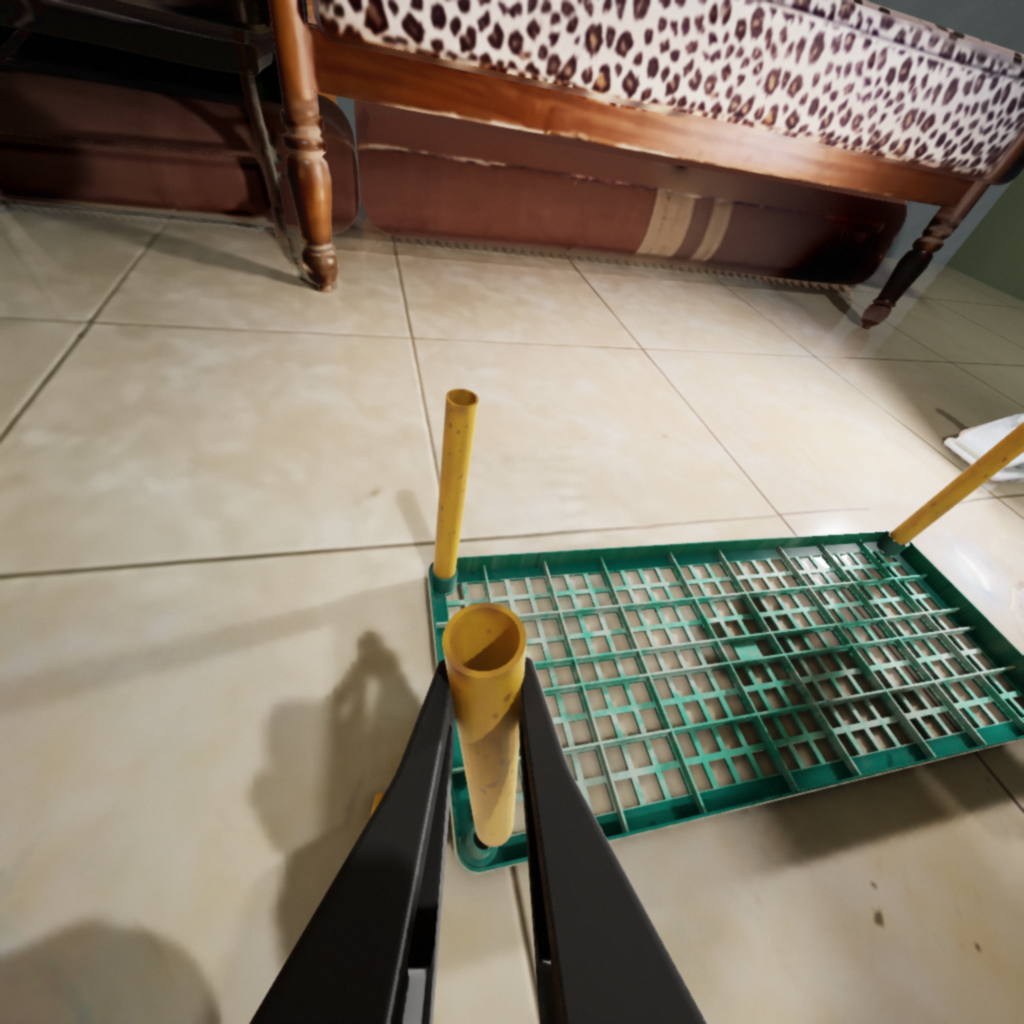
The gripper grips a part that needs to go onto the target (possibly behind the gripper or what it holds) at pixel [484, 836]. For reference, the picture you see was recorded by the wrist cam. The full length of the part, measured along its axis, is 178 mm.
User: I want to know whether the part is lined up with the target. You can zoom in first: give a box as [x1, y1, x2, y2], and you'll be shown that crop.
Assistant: [440, 780, 540, 880]
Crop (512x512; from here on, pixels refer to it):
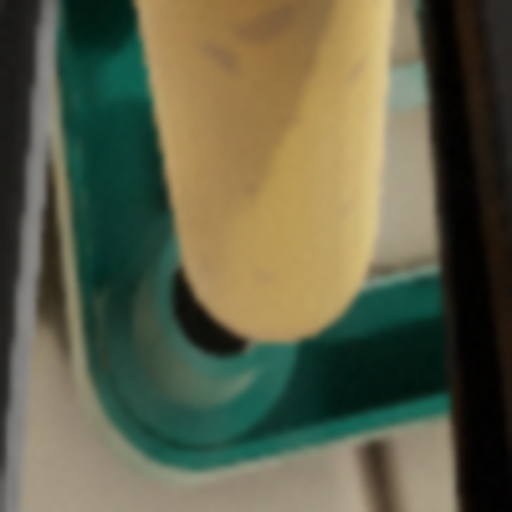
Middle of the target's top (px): (225, 290)
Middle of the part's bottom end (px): (277, 222)
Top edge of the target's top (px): (228, 204)
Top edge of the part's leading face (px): (280, 107)
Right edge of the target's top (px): (296, 292)
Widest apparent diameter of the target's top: 173 px
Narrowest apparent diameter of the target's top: 140 px
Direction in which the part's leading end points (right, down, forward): [-0.01, 0.72, 0.69]

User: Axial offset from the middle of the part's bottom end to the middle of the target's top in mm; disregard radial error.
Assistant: Unclear when looking along the axis: about 23 to 55 mm. A side view would help.
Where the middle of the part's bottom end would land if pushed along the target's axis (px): (231, 282)

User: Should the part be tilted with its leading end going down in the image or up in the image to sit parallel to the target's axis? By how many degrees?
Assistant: Up, 3°

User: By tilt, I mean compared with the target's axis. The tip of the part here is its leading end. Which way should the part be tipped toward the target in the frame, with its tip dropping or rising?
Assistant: rising

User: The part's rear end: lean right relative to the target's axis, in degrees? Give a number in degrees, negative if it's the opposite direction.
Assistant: -9

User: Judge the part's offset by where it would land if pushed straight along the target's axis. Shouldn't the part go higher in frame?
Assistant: No

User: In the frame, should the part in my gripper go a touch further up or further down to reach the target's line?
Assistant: down
